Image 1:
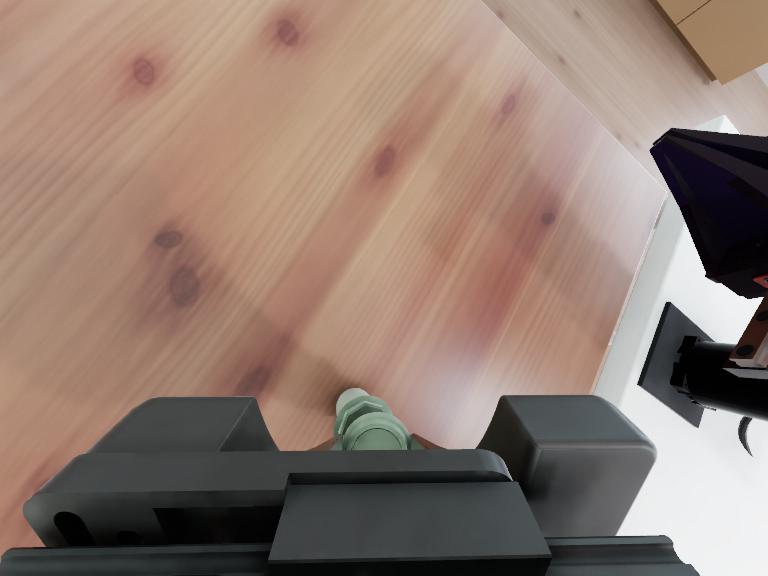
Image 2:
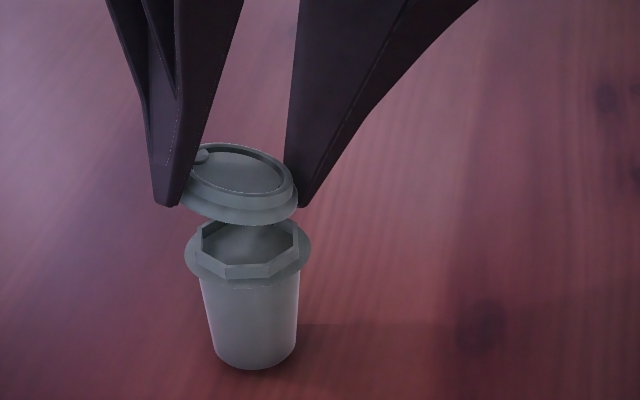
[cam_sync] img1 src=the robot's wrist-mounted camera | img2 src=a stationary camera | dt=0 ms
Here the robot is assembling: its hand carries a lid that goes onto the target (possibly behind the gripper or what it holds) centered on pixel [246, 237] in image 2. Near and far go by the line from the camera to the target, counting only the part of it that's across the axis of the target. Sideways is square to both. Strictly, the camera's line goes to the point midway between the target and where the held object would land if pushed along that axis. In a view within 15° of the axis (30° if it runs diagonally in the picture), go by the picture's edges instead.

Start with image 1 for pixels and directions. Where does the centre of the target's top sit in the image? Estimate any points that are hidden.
(366, 430)
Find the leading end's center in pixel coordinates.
(376, 447)
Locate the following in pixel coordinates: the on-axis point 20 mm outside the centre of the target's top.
(375, 448)
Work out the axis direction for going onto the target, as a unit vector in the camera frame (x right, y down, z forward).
[-0.29, 0.04, 0.95]
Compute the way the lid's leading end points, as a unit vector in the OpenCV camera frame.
[-0.03, 0.05, 1.00]
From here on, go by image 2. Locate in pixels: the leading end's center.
(232, 191)
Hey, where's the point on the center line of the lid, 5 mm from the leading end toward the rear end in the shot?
(236, 175)
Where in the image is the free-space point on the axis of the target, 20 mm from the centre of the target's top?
(242, 176)
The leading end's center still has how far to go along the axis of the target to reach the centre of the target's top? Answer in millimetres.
14.0 mm
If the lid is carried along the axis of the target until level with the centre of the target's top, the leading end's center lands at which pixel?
(236, 233)
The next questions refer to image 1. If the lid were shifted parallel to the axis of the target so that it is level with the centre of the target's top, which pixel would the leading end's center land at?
(370, 434)
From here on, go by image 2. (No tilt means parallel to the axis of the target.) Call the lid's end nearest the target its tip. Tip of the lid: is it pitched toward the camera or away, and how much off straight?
Toward, 4°
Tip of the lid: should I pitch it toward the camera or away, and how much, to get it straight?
Away, 4°
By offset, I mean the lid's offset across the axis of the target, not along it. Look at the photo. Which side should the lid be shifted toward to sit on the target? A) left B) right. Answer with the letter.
B
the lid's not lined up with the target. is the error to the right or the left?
to the left
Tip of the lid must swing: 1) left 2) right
2
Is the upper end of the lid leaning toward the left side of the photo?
No
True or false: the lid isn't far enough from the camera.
False
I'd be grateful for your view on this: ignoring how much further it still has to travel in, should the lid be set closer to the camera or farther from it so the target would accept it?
closer
